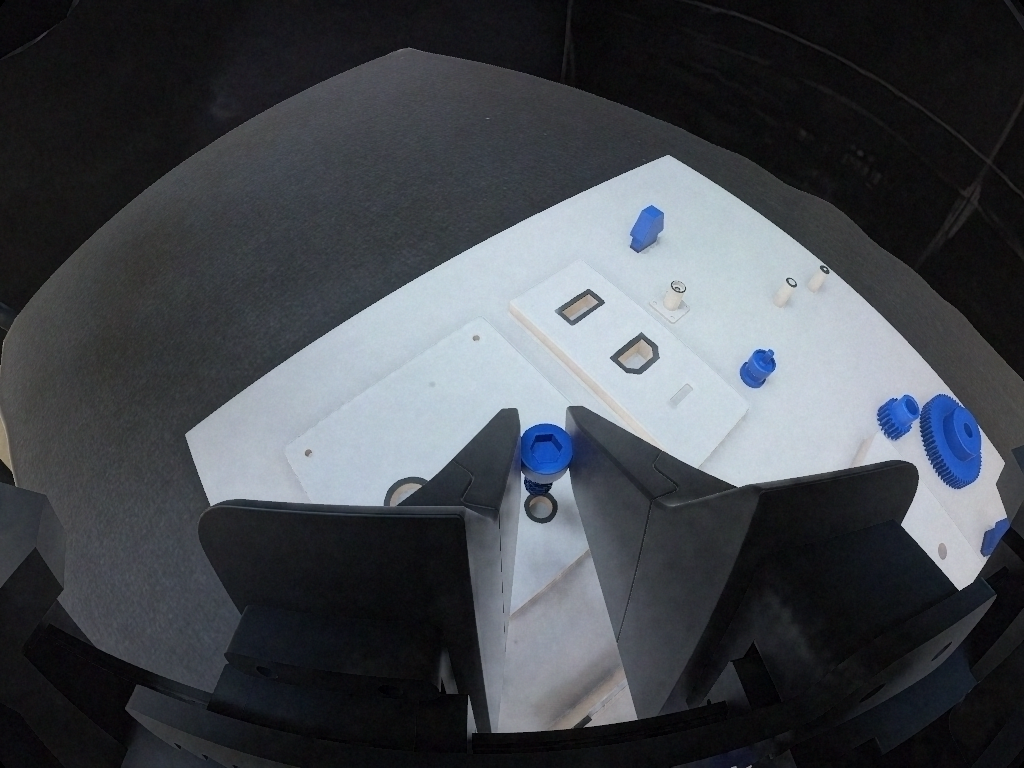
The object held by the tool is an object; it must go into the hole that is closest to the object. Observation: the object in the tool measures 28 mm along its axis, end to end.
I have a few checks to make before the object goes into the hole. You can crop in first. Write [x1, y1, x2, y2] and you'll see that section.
[480, 420, 630, 570]
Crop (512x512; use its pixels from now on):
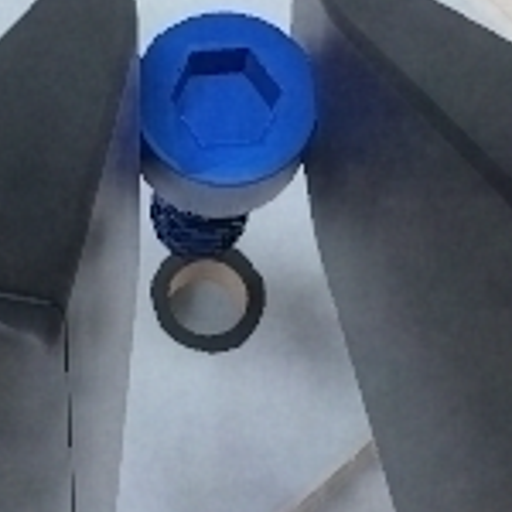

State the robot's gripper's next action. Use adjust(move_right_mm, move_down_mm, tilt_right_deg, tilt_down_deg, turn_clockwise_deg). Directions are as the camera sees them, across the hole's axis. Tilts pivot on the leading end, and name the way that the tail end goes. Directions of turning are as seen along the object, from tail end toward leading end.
adjust(3.8, -2.5, 1, -1, 0)
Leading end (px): [198, 213]
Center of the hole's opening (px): [208, 296]
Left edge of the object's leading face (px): [149, 214]
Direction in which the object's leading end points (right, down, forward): [0.00, 0.49, 0.87]
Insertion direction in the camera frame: [-0.01, 0.50, 0.87]
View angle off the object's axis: 17 degrees
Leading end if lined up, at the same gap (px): [242, 185]
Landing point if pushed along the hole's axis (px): [173, 318]
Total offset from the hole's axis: 5 mm
